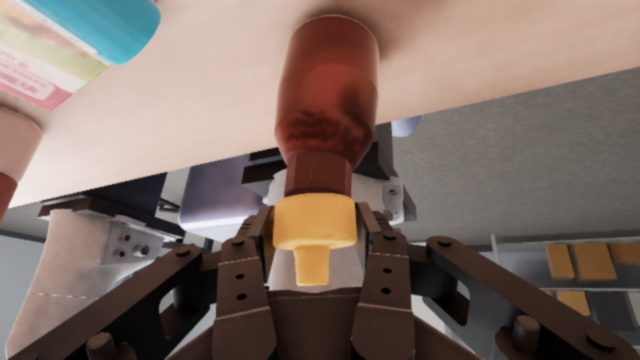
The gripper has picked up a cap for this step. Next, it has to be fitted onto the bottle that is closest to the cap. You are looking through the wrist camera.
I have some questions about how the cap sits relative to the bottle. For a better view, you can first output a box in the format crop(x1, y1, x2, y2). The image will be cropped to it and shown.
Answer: crop(250, 170, 400, 320)
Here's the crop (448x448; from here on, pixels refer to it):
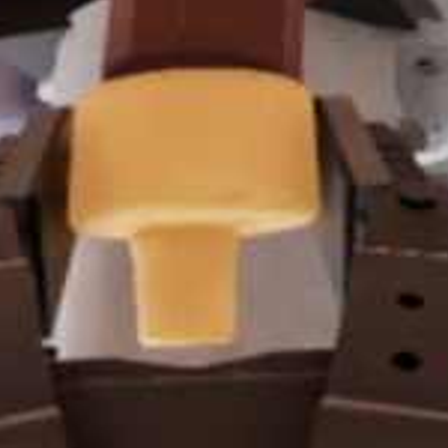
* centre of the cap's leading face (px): (194, 99)
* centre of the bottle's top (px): (200, 87)
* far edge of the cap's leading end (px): (191, 125)
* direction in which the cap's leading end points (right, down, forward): [-0.04, -0.95, 0.32]
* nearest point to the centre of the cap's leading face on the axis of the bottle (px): (198, 106)
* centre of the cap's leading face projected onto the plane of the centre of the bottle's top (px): (195, 79)
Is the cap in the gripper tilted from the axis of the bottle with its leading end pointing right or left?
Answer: left
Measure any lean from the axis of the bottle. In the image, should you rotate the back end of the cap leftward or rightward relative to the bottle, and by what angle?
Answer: Leftward, 6°
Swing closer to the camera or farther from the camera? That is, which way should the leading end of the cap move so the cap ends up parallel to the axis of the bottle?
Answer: farther
